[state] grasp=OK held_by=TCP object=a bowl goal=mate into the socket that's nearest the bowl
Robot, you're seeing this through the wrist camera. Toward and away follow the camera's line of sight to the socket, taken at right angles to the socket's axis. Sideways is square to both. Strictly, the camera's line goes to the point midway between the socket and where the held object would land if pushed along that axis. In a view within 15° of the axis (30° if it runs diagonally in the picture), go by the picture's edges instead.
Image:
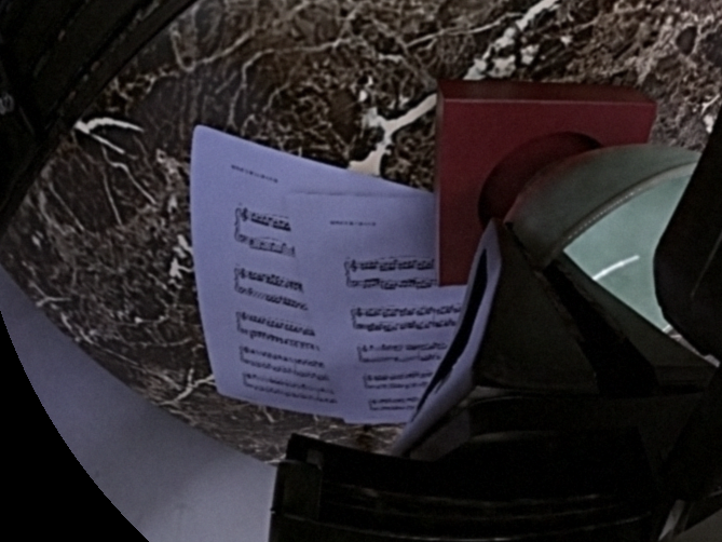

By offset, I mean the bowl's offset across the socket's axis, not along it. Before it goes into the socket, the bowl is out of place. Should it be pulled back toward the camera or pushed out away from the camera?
Pushed out
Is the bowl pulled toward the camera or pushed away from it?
pulled
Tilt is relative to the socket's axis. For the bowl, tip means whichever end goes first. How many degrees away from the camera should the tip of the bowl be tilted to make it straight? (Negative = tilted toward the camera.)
4°
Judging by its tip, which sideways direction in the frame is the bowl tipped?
Left
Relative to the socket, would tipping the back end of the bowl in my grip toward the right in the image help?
No
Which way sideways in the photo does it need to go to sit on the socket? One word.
left
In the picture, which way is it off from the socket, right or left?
right
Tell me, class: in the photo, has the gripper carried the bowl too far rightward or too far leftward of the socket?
It has carried it too far rightward.
